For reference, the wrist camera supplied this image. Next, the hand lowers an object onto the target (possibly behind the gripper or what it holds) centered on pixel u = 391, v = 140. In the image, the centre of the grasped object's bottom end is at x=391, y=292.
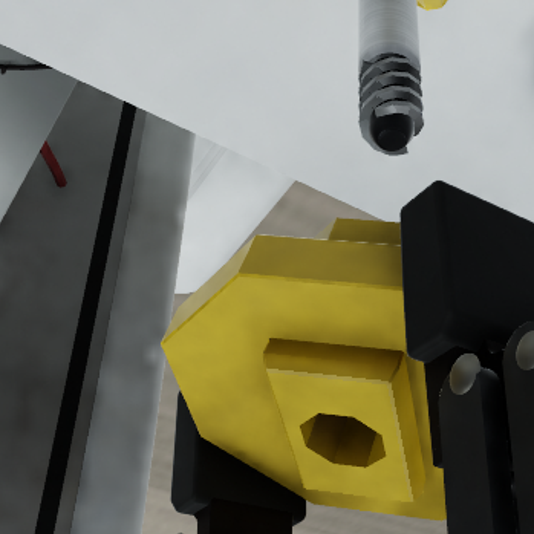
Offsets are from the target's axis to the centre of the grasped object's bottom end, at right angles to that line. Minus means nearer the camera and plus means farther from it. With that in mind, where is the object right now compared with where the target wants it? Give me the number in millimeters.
+6.3 mm
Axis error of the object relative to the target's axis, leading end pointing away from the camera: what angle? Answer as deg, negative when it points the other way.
4
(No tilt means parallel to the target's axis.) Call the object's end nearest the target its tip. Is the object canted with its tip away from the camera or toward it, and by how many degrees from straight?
Tip away from the camera, 4°
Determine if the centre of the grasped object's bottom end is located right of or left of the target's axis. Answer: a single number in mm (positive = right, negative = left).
-0.8
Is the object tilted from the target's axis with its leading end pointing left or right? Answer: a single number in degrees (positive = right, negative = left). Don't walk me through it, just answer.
15
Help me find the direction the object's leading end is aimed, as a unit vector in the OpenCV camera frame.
[0.20, -0.74, 0.64]
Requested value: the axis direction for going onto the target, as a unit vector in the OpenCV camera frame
[-0.05, -0.80, 0.60]
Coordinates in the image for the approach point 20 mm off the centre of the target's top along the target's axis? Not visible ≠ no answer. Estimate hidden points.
x=395, y=235
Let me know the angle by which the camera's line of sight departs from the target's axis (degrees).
42
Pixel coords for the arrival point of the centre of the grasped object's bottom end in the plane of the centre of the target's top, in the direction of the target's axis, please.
x=387, y=170
